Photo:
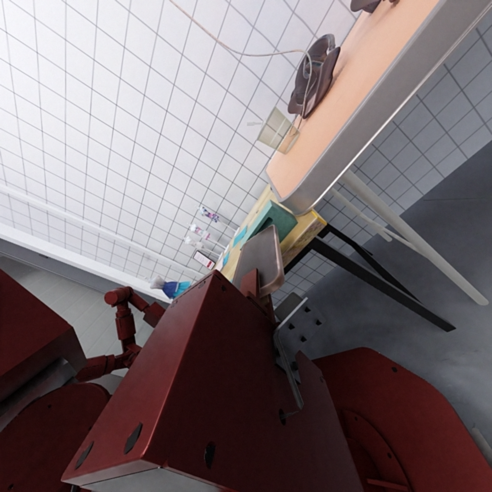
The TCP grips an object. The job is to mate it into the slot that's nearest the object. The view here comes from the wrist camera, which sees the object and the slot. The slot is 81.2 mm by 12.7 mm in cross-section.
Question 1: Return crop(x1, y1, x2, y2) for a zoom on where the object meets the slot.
crop(210, 200, 320, 310)
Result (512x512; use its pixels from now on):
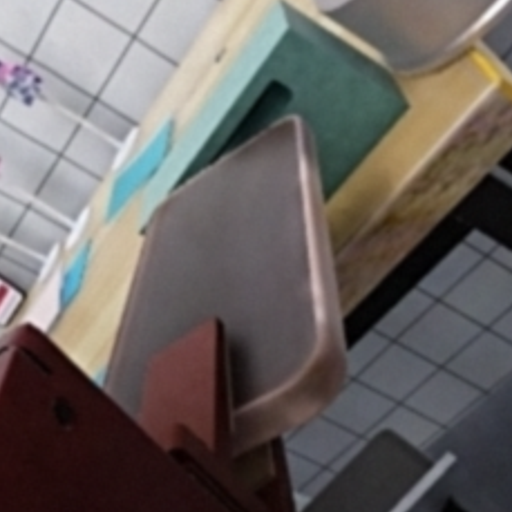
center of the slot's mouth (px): [231, 156]
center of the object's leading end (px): [229, 166]
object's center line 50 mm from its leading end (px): [223, 222]
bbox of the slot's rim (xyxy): [172, 77, 296, 225]
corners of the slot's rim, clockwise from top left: [272, 77], [296, 92], [194, 225], [172, 213]
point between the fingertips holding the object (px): [209, 369]
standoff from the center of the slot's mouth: 15.7 mm
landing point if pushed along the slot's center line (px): [228, 150]
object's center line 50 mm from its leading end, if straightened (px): [233, 229]
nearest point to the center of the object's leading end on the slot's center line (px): [232, 172]
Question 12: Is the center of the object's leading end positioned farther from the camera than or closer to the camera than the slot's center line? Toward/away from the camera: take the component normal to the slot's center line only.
closer
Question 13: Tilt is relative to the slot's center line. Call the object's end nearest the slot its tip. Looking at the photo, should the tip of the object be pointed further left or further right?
It should be pointed further left.
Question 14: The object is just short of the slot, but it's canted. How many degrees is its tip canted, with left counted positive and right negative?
-4°
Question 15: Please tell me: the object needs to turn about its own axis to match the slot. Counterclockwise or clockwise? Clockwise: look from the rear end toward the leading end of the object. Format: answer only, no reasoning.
counterclockwise
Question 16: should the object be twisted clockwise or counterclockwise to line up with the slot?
counterclockwise
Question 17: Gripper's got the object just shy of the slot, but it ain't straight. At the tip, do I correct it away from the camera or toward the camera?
Toward
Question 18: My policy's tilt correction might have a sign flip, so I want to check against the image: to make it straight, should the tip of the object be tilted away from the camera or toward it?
The tip should be tilted toward the camera.
